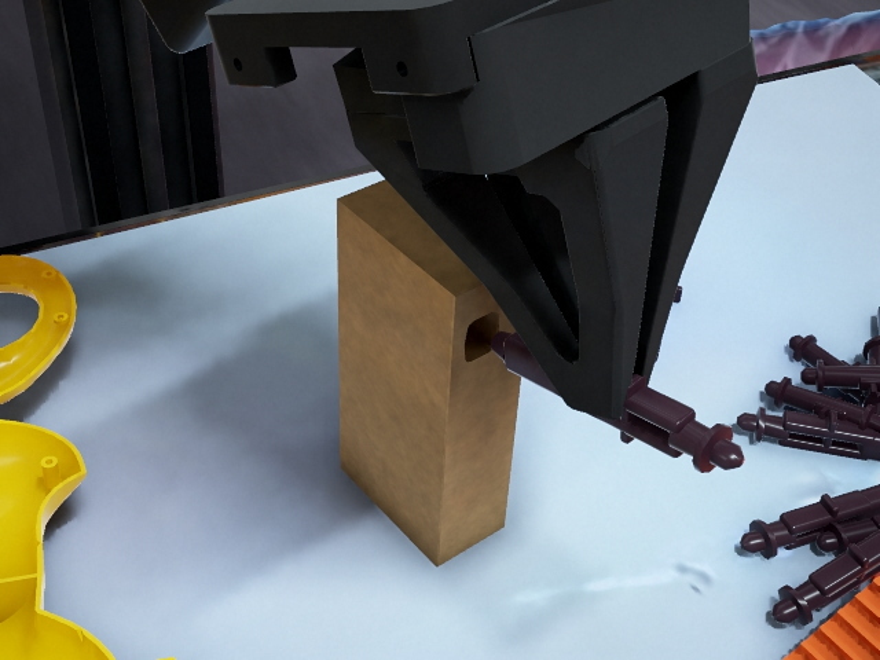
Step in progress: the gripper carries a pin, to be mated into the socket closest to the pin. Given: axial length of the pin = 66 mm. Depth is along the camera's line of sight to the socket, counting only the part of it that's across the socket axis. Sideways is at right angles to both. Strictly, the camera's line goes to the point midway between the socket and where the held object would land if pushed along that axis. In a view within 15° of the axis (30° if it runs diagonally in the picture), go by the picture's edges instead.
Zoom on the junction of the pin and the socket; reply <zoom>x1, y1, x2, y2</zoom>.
<zoom>430, 260, 570, 400</zoom>
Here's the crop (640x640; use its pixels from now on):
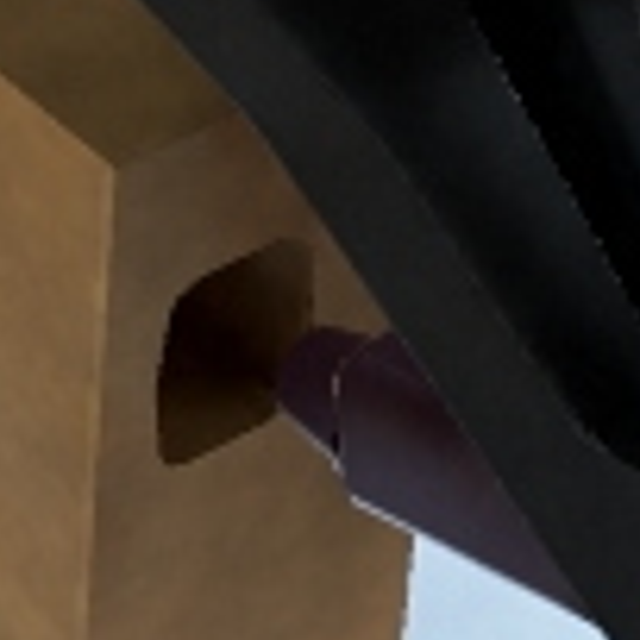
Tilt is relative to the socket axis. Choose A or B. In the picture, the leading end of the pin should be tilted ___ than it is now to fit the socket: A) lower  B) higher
B
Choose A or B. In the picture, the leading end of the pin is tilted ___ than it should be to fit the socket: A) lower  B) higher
A
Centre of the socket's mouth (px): (234, 351)
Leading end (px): (310, 369)
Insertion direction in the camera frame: [-0.62, -0.53, 0.58]
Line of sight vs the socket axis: 56.4 deg
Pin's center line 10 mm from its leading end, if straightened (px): (440, 478)
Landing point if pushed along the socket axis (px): (249, 319)
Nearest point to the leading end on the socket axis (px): (295, 402)
